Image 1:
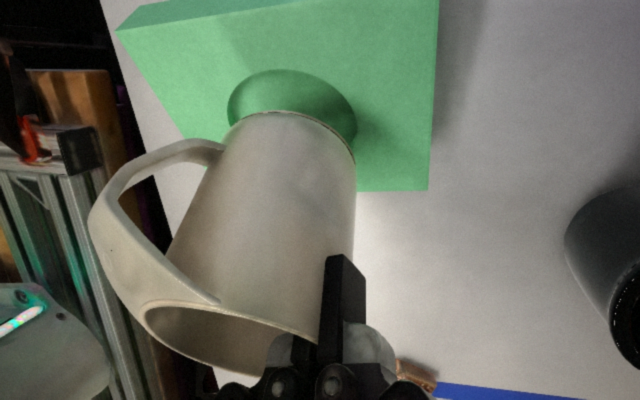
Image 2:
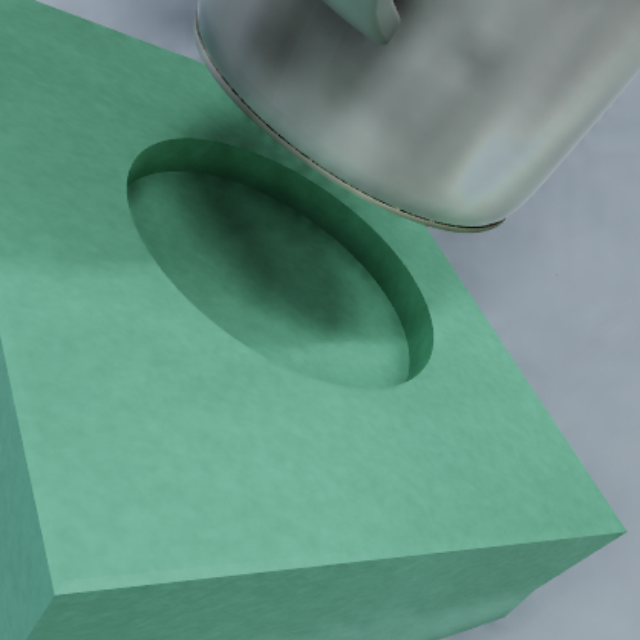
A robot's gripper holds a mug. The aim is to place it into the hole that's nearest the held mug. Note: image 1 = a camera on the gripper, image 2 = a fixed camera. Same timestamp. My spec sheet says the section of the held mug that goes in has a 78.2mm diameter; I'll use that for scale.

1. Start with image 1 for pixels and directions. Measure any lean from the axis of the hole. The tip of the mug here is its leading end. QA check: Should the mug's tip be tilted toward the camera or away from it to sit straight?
The tip should be tilted 2° toward the camera.
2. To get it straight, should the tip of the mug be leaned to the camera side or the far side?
Lean it 2° to the camera side.
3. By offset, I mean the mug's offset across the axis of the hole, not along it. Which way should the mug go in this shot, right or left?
It should go left.
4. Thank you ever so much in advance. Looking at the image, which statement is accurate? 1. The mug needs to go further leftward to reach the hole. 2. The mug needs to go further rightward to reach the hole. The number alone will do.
1
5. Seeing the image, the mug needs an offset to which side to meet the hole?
The left
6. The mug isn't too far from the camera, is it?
No, it isn't.
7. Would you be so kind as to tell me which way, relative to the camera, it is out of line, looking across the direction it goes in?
Toward the camera
